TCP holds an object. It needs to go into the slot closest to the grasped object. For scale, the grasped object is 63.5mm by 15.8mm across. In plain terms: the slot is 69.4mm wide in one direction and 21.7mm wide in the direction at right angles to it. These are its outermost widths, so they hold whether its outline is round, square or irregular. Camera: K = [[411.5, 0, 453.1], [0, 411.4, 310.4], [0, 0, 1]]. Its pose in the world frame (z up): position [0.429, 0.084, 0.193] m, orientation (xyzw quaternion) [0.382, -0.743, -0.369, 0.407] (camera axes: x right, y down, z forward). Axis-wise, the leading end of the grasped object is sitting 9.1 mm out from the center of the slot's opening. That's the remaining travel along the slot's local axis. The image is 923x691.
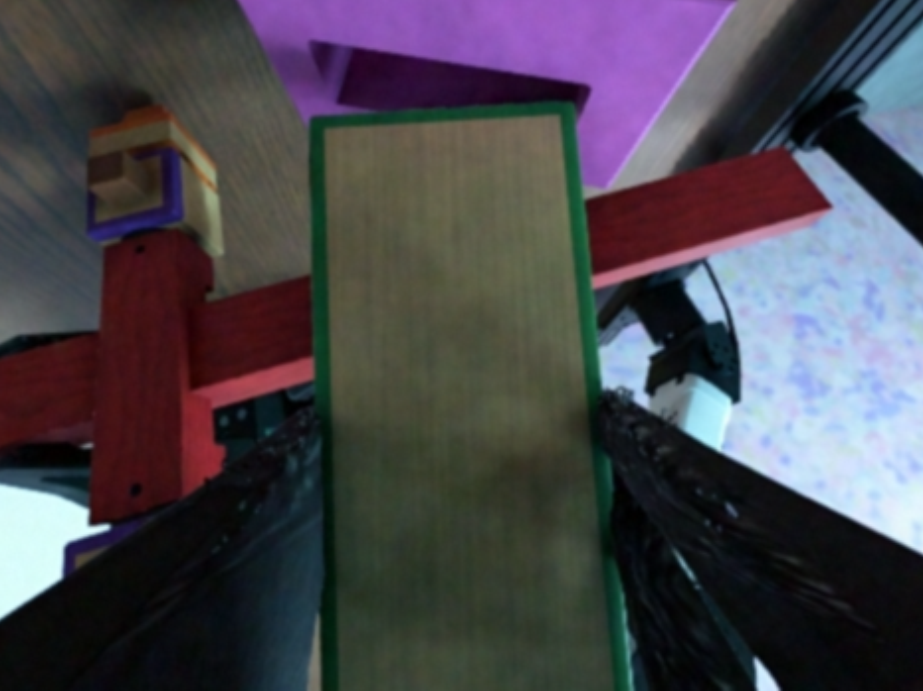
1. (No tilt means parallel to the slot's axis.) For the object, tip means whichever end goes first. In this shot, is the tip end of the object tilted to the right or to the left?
It's tilted to the left.
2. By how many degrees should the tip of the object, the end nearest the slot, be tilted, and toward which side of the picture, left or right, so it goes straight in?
16° to the right
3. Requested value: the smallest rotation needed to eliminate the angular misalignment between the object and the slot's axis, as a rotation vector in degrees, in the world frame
[-11, 10, -6]
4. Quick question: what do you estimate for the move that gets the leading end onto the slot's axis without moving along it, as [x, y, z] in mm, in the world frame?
[-0.2, 0.5, -0.3]
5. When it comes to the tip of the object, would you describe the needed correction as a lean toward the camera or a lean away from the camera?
Away
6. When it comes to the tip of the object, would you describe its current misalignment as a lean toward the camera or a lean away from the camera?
Toward
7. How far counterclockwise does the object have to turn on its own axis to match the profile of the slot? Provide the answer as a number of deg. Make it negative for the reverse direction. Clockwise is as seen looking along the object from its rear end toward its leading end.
+1
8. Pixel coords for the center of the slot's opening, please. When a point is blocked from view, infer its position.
(447, 95)
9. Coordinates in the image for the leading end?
(442, 124)
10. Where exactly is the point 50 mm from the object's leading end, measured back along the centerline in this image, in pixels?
(453, 319)
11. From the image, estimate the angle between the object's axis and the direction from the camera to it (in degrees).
59°
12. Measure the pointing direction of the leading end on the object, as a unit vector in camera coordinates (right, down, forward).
[-0.06, -0.99, 0.11]
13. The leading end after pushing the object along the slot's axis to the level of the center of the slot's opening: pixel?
(449, 94)
